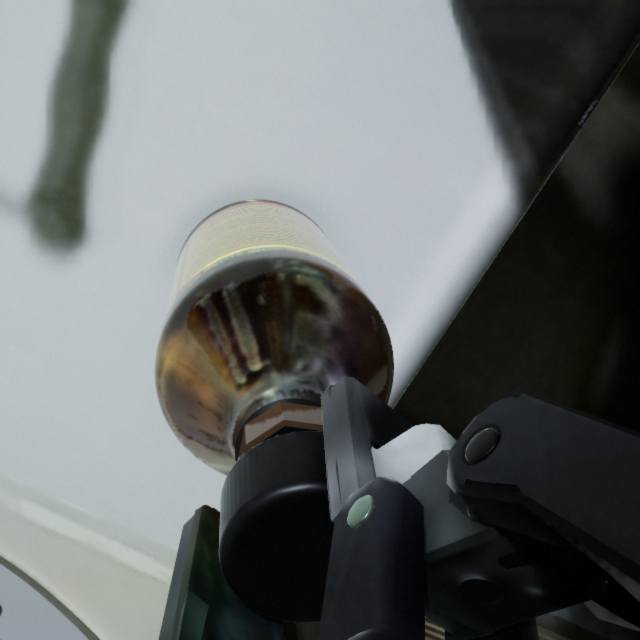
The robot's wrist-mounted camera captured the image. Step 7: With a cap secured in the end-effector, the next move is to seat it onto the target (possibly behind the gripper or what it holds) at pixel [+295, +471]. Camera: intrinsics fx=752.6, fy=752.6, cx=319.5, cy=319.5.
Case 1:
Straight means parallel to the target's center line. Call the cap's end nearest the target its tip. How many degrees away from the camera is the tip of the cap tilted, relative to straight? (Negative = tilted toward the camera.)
-7°
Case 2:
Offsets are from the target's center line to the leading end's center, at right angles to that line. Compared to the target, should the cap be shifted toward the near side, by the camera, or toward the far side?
Toward the far side, 7.6 mm.
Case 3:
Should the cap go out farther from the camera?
Yes
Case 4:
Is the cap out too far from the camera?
No
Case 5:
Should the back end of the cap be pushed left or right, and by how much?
Right, 4°
